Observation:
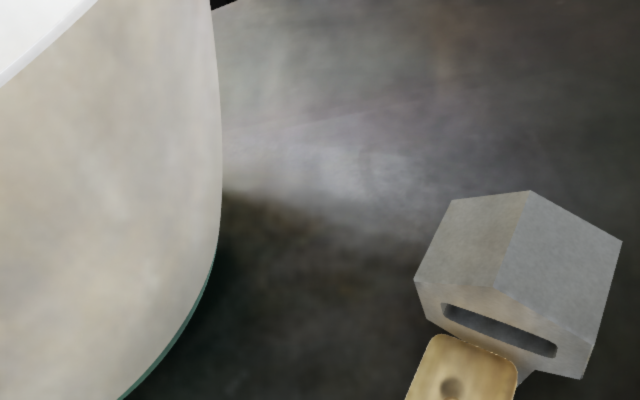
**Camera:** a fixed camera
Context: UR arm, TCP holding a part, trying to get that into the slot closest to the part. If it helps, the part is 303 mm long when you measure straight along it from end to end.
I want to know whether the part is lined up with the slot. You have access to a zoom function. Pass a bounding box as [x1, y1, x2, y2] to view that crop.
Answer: [340, 150, 590, 400]
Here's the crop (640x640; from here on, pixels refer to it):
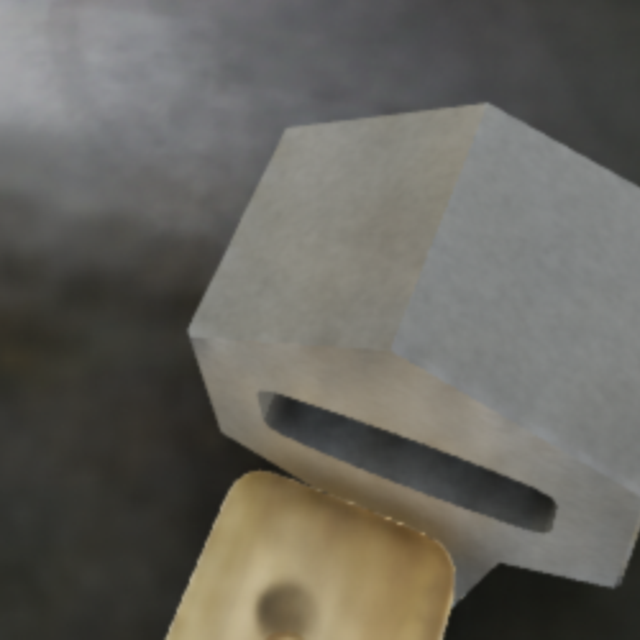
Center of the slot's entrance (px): x=397, y=460
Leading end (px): x=348, y=509
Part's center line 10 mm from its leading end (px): x=317, y=591
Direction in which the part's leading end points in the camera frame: [0.48, -0.77, 0.42]
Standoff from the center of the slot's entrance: 1.0 mm
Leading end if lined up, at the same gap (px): x=394, y=468
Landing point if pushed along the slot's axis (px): x=351, y=501
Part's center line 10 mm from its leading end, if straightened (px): x=316, y=590
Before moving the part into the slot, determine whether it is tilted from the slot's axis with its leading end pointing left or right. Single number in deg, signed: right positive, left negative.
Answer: -1
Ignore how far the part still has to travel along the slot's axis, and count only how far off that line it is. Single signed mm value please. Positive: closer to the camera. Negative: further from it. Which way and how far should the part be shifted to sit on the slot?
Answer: 18.3
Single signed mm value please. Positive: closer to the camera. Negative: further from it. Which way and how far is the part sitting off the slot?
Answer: -18.3
